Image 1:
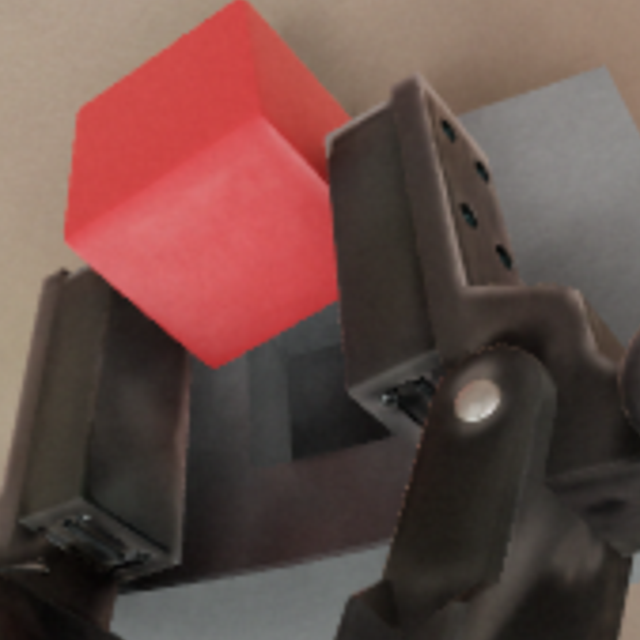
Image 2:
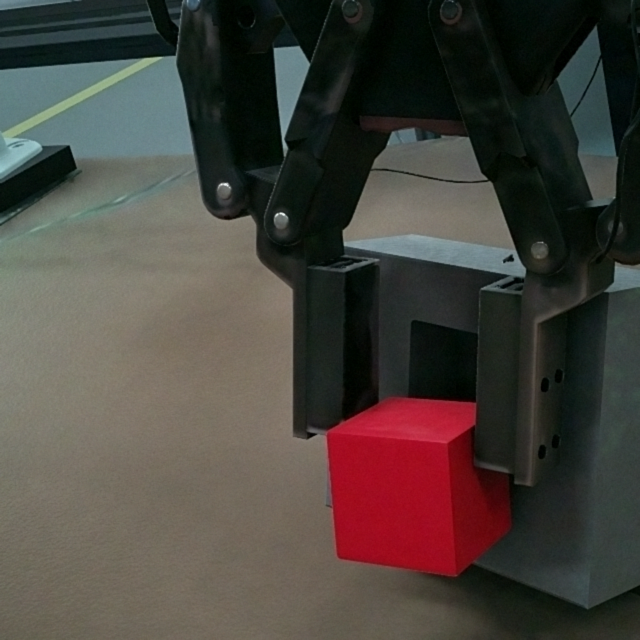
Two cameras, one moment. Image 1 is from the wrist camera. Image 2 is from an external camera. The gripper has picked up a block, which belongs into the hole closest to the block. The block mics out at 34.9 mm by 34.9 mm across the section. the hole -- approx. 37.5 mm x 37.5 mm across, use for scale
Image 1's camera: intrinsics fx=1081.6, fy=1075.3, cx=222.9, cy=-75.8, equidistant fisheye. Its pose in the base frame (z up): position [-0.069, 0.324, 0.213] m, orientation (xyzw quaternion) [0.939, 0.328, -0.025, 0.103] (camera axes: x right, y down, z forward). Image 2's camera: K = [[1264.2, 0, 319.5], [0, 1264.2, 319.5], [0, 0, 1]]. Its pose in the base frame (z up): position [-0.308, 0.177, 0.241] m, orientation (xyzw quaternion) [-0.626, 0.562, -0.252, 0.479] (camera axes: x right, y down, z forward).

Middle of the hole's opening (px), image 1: [361, 344]
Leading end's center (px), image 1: [293, 248]
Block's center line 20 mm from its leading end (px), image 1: [217, 173]
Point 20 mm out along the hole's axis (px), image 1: [321, 265]
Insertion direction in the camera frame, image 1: [0.36, 0.82, 0.44]
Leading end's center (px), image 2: [450, 461]
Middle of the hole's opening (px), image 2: [457, 395]
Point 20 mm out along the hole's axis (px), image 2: [408, 408]
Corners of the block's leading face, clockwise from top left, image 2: [388, 395], [506, 403], [513, 529], [397, 515]
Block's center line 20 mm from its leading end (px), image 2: [416, 484]
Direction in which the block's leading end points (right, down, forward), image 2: [0.52, -0.21, 0.83]
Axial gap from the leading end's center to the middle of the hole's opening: 0.0099 m
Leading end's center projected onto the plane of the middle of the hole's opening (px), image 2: [474, 454]
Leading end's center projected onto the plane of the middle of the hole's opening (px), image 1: [313, 286]
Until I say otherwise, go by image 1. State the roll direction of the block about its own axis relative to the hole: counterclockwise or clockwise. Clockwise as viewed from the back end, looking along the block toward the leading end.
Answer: Counterclockwise
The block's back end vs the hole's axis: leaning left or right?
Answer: Left
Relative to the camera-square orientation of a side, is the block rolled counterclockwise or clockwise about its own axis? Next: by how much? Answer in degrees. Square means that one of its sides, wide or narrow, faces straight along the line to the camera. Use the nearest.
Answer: 22.1° clockwise
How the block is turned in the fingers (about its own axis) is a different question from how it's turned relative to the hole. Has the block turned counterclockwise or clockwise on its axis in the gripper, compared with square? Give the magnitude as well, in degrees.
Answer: 5.8° counterclockwise
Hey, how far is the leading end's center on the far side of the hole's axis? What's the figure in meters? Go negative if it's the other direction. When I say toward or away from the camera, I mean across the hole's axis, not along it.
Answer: 0.0165
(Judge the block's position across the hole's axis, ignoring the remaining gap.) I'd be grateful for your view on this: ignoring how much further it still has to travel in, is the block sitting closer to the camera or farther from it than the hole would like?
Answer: farther
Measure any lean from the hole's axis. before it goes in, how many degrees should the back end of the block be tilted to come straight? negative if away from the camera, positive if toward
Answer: +6.9°
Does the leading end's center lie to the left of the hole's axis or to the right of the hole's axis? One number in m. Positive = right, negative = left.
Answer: -0.0026
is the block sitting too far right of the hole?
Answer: no
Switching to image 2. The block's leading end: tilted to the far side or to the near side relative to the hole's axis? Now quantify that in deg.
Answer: 13.7° to the far side
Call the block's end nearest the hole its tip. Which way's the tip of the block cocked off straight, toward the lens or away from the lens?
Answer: Away
